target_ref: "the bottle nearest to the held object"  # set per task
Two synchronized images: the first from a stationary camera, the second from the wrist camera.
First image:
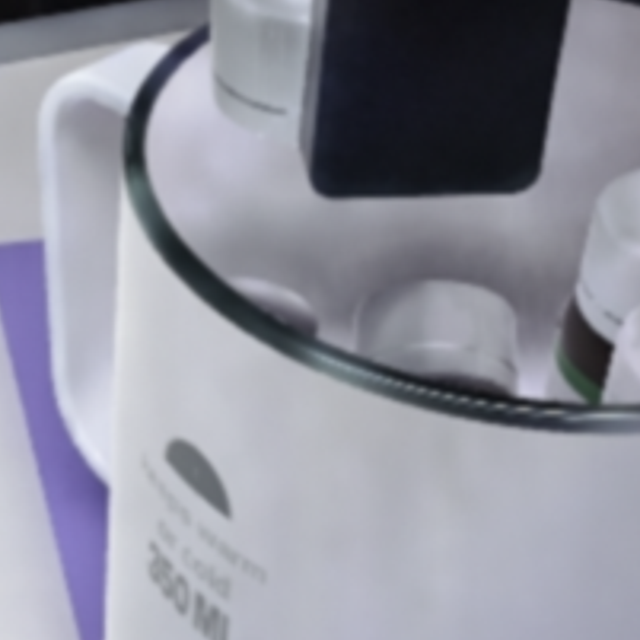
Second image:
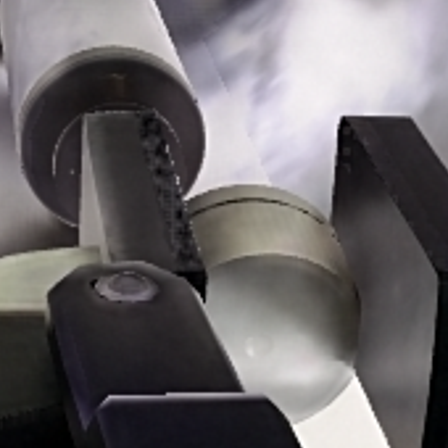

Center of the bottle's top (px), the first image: (245, 321)
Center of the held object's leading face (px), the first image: (322, 88)
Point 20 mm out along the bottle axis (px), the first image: (258, 173)
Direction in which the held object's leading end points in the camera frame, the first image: [0.07, 0.82, 0.56]
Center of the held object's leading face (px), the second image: (237, 274)
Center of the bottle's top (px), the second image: (121, 176)
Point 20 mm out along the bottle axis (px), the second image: (141, 247)
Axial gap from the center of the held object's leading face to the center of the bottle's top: 35.3 mm
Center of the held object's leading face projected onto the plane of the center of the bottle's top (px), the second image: (187, 144)
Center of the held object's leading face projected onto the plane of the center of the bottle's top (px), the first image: (292, 366)

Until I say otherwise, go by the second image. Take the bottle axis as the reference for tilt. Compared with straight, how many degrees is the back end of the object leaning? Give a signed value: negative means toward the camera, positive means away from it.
+4°

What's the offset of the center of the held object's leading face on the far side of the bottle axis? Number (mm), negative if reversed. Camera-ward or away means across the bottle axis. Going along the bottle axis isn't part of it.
-1.3

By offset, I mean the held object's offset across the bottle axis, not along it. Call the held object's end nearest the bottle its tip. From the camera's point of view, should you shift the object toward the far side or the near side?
The far side
